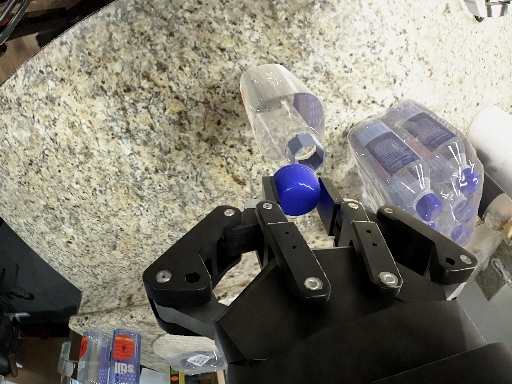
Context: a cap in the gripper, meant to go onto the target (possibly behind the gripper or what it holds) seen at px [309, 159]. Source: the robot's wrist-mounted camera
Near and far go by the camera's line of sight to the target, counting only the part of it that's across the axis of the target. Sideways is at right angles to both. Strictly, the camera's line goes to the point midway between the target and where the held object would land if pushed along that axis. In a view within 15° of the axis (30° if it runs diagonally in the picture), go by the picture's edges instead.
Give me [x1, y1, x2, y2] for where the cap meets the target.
[220, 100, 360, 240]
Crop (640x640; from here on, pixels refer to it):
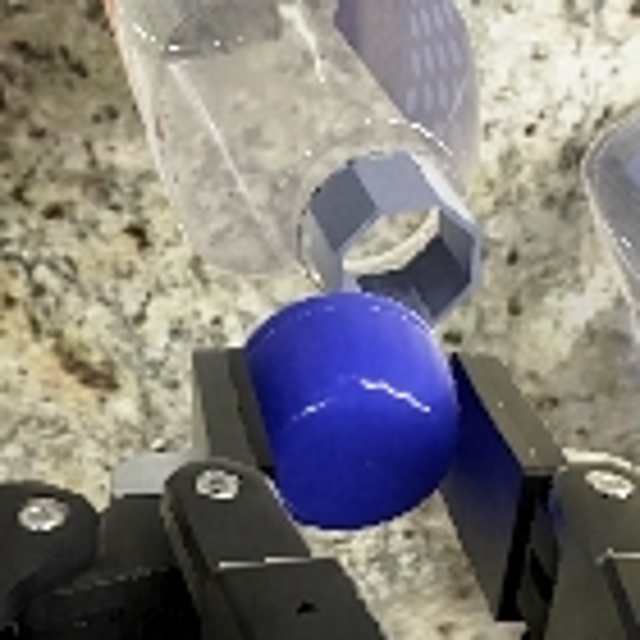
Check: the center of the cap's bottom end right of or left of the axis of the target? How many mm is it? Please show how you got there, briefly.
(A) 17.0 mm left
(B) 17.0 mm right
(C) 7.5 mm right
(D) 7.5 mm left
Leading end at (335, 371), target at (408, 270)
Gap along the axis ≈ 17.9 mm
Pushed straight on, it lands at (306, 304)
Its miss has a component of 106.7 px left
Scale that way ≈ 6.27 px/mm
Offset = 106.7 / 6.27 = 17.0 mm
Answer: A
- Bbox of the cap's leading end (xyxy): [230, 286, 438, 448]
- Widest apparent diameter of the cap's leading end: 210 px
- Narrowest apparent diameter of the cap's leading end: 159 px
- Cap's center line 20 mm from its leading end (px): (356, 467)
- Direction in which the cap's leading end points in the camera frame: [-0.04, -0.67, 0.74]
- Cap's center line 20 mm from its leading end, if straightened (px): (372, 460)
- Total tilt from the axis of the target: 7°
